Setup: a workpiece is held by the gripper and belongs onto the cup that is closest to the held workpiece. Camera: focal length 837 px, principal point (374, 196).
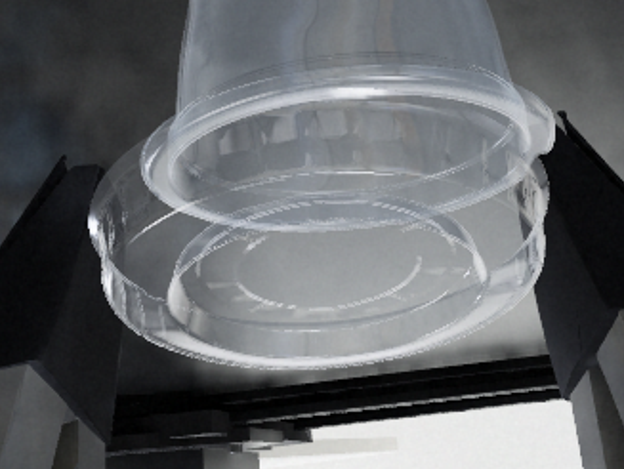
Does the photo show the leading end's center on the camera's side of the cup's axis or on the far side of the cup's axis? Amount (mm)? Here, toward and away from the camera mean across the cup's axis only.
0 mm
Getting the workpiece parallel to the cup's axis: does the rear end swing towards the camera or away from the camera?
away
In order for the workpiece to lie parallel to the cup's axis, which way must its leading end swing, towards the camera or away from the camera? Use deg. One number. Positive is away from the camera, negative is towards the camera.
-13
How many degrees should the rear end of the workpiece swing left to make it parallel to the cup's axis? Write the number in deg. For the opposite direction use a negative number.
0
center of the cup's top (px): (351, 174)
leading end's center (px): (324, 230)
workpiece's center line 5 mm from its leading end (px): (327, 273)
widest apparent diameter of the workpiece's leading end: 459 px
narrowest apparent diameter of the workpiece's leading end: 234 px
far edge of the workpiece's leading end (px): (335, 321)
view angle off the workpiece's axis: 60°
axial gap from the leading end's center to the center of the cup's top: 6 mm
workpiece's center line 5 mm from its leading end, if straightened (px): (328, 276)
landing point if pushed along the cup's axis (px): (319, 178)
